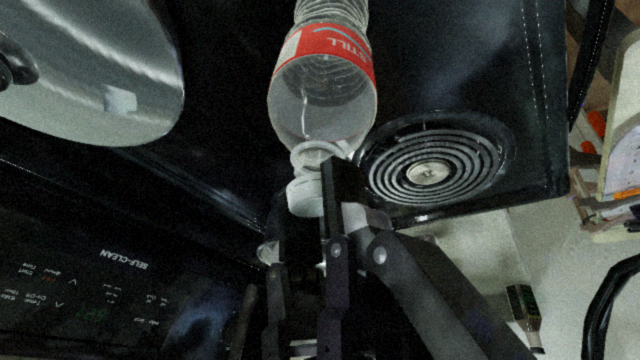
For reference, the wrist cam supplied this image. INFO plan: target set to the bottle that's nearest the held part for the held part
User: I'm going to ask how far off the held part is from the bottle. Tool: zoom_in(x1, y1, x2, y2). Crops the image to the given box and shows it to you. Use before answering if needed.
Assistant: zoom_in(260, 140, 360, 240)
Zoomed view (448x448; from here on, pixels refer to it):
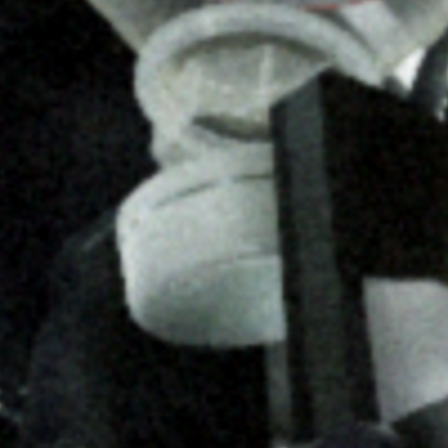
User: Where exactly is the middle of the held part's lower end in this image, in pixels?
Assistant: [243, 206]
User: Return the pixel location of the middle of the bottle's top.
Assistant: [254, 165]
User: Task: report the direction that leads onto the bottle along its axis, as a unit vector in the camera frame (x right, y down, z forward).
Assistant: [0.08, -0.82, 0.57]
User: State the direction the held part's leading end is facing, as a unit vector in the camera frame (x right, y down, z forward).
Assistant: [-0.13, -0.88, 0.45]
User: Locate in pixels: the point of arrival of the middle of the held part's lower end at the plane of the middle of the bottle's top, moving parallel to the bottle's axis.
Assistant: [247, 168]
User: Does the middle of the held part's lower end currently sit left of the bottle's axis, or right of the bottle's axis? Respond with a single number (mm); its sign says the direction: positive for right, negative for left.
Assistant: -0.7
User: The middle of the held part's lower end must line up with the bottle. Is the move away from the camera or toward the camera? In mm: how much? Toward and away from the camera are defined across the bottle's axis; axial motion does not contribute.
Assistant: Toward, 0.8 mm
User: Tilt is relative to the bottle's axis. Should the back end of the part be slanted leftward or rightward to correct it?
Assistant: It should be slanted leftward.
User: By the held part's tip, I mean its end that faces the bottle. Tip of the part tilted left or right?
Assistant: Left
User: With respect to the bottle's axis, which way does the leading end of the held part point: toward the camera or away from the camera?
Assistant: Toward
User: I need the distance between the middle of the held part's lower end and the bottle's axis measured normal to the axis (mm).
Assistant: 1.1 mm
